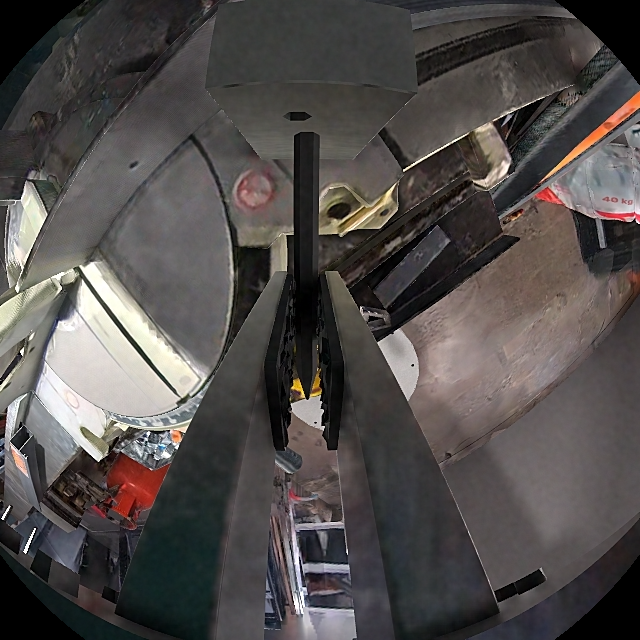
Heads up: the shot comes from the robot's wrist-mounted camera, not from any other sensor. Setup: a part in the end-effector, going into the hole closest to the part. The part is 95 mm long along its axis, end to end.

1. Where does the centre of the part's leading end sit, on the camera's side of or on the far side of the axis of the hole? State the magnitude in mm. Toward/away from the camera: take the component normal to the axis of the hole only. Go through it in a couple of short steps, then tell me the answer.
Leading end at [306, 134], hole at [297, 116]
Gap along the axis ≈ 9.7 mm
Pushed straight in, it lands at [307, 107]
Its miss has a component of 9.5 px towards the camera
Scale that way ≈ 1.06 px/mm
Offset = 9.5 / 1.06 = 9.0 mm
Answer: 9.0 mm to the camera's side
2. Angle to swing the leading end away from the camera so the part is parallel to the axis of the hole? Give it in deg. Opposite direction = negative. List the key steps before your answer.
Leading end at [306, 134]
50 mm back along its center line: [306, 289]
If it were straight, that would be at [305, 290]
The difference has a component of 0.9 px away from the camera
At about 0.81 px/mm, that's 0.9 / 0.81 = 1.1 mm
Its rear end leans asin(1.1 / 50) = 1° that way, so its leading end points towards the camera
Answer: 1
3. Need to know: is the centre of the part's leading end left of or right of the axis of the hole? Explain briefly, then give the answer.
Leading end at [306, 134], hole at [297, 116]
Gap along the axis ≈ 9.7 mm
Pushed straight in, it lands at [307, 107]
Its miss has a component of 10.1 px right
Scale that way ≈ 3.11 px/mm
Offset = 10.1 / 3.11 = 3.2 mm
Answer: right
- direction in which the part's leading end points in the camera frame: [0.01, -0.92, -0.39]
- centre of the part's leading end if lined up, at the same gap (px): [296, 141]
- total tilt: 1 deg
